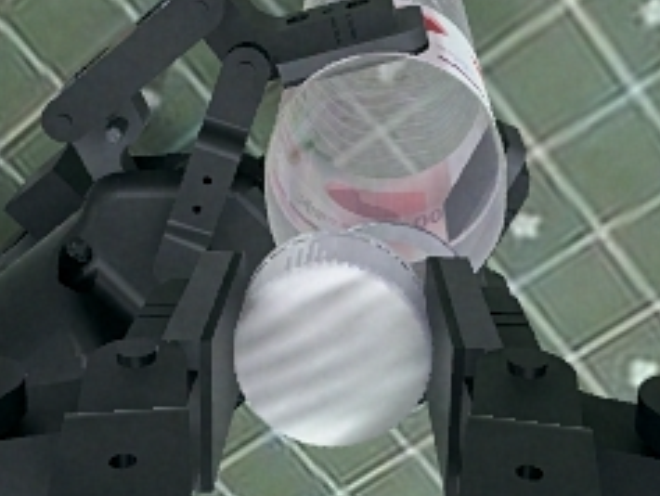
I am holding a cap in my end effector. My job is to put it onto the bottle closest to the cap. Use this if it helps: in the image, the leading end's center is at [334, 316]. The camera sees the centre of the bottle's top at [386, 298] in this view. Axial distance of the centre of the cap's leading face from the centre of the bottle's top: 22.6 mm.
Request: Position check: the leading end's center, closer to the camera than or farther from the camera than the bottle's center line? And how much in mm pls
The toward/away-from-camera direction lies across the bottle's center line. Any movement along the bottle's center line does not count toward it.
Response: closer, 11.1 mm

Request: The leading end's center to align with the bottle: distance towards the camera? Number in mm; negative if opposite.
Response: -11.1

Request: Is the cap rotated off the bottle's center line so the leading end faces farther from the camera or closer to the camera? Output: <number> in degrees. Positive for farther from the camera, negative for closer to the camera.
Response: 12

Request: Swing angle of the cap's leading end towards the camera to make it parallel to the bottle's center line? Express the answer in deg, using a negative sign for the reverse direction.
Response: 12

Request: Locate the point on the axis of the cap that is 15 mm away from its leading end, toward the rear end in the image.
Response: [332, 355]

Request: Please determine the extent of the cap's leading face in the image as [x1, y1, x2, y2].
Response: [243, 228, 426, 400]

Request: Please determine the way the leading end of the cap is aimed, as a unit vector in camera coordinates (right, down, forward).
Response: [0.03, -0.20, 0.98]

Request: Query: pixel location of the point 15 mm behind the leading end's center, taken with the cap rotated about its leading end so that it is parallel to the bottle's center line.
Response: [330, 372]

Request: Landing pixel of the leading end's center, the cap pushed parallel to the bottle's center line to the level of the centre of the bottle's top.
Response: [339, 247]

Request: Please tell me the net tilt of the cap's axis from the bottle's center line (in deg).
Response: 12°
